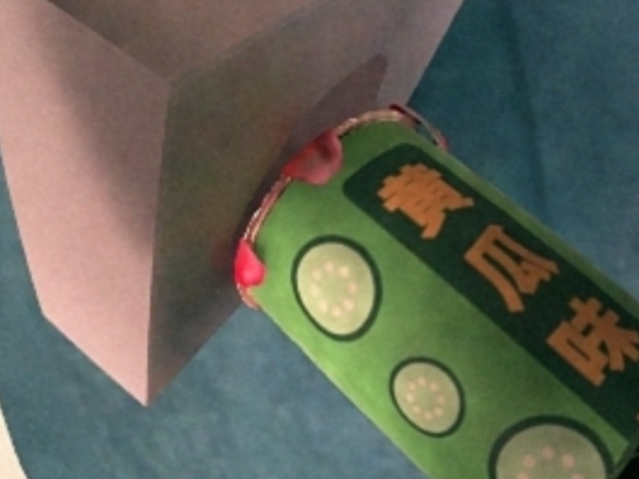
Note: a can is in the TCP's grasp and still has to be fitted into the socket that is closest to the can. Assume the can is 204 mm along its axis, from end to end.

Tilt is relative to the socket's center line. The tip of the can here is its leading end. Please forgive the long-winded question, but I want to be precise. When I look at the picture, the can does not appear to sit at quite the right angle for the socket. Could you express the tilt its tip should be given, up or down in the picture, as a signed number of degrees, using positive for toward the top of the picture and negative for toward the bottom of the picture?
-3.8°
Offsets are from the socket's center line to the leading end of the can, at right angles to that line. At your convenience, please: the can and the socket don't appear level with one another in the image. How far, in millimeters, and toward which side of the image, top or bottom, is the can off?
Toward the bottom, 7.2 mm
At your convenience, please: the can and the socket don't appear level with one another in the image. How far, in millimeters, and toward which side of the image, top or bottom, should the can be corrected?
Toward the top, 7.2 mm
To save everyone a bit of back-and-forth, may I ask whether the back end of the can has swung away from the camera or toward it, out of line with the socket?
Toward
